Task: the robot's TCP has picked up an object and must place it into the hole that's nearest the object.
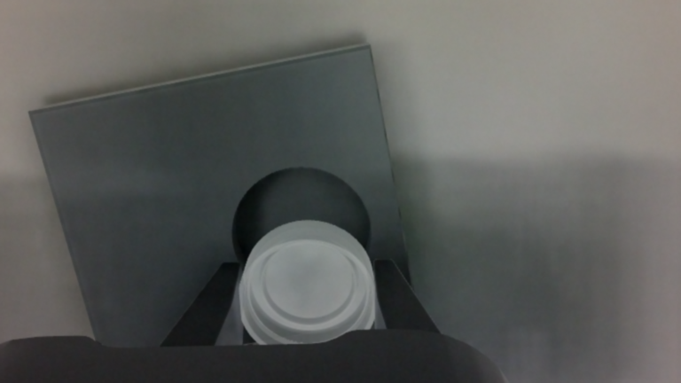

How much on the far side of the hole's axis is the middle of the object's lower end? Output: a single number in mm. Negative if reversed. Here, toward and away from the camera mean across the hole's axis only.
8.8
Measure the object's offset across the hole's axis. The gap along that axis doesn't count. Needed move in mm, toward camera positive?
8.8 mm
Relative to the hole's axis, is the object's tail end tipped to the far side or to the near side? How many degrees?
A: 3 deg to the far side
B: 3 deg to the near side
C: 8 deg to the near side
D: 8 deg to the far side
D
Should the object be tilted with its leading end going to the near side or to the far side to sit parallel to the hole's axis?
far side
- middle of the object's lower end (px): [309, 277]
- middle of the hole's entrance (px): [301, 235]
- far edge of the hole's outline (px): [296, 300]
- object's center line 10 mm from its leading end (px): [307, 299]
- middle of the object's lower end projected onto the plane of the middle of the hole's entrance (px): [309, 271]
